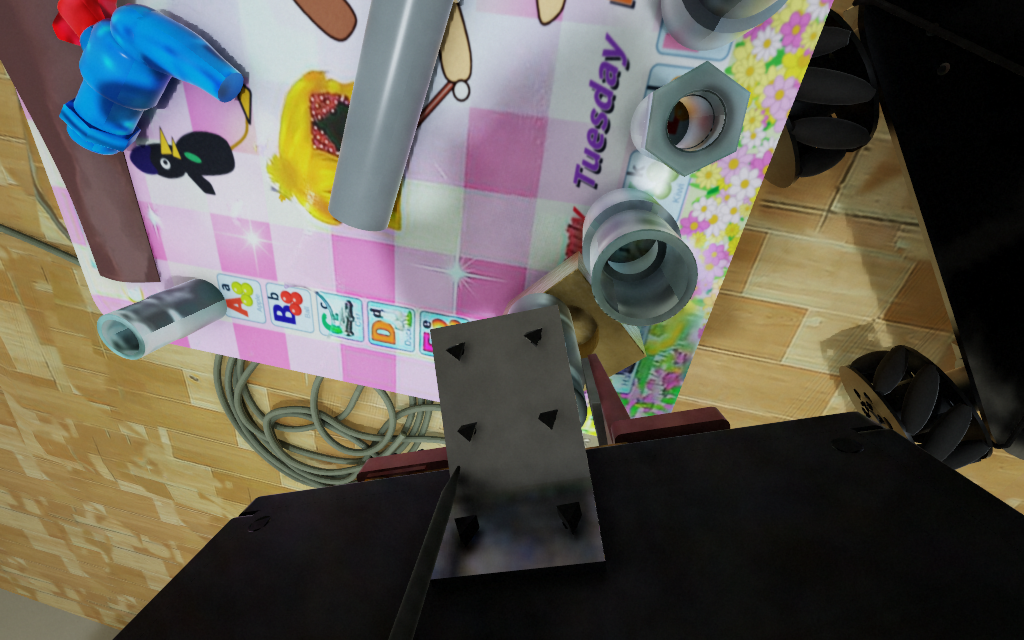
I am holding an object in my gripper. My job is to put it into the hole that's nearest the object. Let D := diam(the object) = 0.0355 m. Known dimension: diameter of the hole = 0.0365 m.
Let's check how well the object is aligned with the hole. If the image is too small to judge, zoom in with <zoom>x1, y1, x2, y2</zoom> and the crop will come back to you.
<zoom>450, 210, 660, 420</zoom>
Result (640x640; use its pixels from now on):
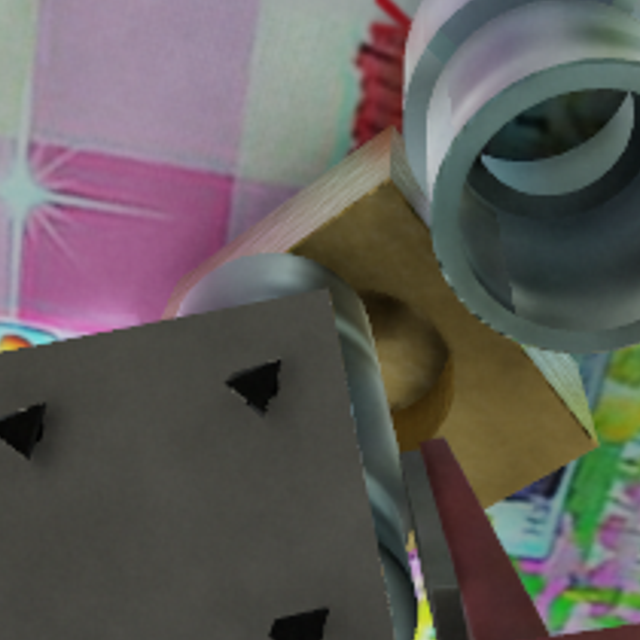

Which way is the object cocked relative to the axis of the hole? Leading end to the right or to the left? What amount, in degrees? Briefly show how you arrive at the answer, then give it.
Leading end at (270, 344)
10 mm back along its center line: (272, 372)
If it were straight, that would be at (264, 369)
The difference has a component of 8.2 px to the right
At about 5.87 px/mm, that's 8.2 / 5.87 = 1.4 mm
Its tail end leans asin(1.4 / 10) = 8° that way, so its leading end points to the left
So: 8° left

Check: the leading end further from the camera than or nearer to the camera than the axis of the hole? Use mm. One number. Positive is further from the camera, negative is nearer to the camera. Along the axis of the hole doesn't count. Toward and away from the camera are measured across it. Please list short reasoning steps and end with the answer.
Leading end at (270, 344), hole at (352, 381)
Gap along the axis ≈ 3.1 mm
Pushed straight in, it lands at (272, 337)
Its miss has a component of 30.6 px nearer to the camera
Scale that way ≈ 4.95 px/mm
Offset = 30.6 / 4.95 = 6.2 mm
So: -6.2
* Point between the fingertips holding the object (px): (287, 529)
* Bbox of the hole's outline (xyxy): [251, 288, 454, 468]
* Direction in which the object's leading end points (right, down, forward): [0.03, -0.46, 0.89]
